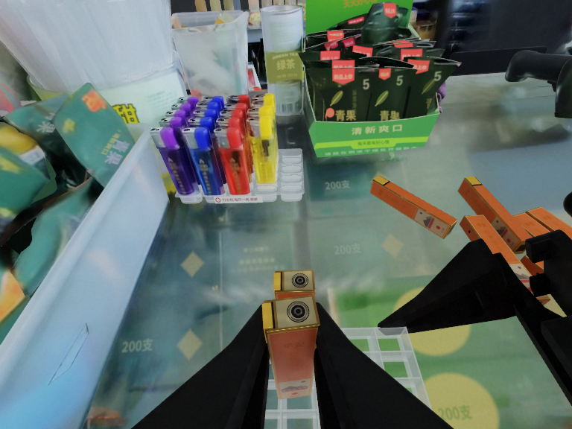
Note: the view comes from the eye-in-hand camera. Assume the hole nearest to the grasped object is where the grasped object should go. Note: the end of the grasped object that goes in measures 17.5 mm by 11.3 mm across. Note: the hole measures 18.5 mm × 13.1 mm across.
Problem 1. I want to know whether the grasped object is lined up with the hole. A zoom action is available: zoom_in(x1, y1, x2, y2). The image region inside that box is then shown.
zoom_in(230, 320, 330, 420)
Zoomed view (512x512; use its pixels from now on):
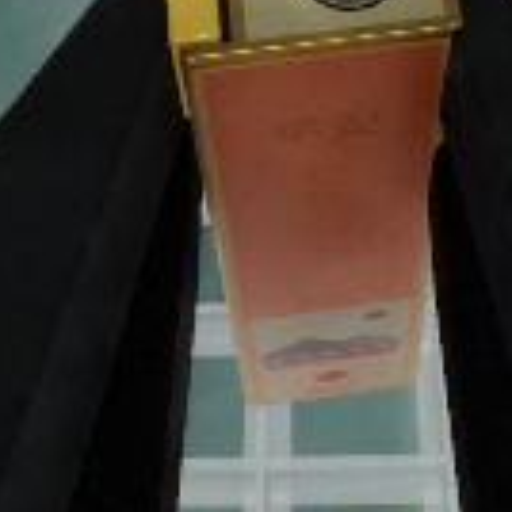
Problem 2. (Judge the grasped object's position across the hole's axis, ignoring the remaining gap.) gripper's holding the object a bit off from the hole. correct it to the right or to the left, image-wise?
to the right
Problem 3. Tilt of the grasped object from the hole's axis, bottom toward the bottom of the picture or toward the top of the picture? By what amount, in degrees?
Down, 1 degree
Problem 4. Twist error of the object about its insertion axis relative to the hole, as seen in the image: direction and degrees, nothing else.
counterclockwise 7°
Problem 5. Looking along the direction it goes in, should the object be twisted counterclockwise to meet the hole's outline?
No.
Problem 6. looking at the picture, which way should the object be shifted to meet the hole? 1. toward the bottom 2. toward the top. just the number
1
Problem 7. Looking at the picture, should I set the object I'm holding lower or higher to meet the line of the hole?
lower
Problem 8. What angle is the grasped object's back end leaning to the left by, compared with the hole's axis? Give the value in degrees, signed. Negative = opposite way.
-1
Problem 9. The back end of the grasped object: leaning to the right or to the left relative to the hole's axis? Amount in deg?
Right, 1 degree
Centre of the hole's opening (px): (352, 380)
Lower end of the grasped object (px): (325, 334)
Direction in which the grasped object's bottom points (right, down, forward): [0.03, 0.72, 0.69]
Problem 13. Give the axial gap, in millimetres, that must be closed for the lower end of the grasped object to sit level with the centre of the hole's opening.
Unclear when looking along the axis: roughly 0 to 12 mm. A side view would help.
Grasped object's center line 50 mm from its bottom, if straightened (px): (309, 162)
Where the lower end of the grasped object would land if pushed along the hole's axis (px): (326, 352)
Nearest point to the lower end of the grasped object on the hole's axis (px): (352, 363)
